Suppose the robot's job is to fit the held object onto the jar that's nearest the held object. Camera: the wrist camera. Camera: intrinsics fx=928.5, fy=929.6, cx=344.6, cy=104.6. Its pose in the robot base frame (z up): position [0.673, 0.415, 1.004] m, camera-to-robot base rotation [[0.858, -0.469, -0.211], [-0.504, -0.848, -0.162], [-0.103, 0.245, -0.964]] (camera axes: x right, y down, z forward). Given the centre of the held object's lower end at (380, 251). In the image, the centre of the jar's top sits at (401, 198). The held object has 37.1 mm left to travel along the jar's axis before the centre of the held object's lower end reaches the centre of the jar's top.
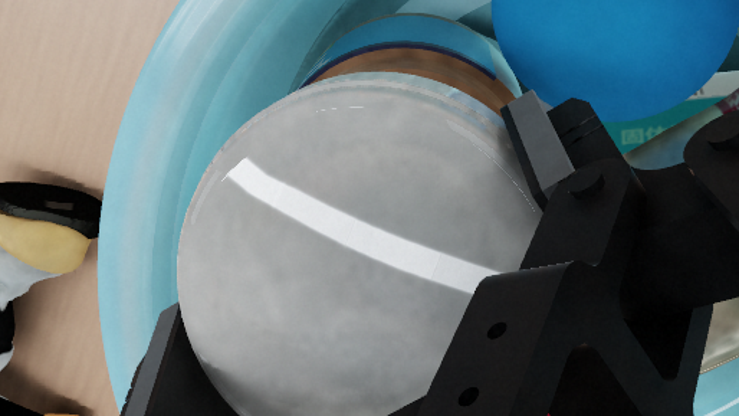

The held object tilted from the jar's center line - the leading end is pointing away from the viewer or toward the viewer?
away

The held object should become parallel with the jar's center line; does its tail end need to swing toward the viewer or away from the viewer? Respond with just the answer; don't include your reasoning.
away

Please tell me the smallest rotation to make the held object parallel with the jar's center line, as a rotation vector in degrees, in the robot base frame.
[7, 0, 0]

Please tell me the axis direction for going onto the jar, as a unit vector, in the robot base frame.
[0.00, 0.00, -1.00]

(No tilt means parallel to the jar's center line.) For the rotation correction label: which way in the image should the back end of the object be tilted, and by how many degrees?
Right, 5°

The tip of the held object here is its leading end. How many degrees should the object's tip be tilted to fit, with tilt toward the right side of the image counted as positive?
-5°

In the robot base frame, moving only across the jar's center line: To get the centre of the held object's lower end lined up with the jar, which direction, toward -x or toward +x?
+x

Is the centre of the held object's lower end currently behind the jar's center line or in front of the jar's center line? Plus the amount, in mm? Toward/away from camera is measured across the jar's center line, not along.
in front, 2.3 mm
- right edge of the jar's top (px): (535, 219)
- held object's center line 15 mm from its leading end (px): (369, 275)
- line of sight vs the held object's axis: 18°
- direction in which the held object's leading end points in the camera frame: [0.17, -0.14, 0.98]
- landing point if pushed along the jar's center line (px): (391, 187)
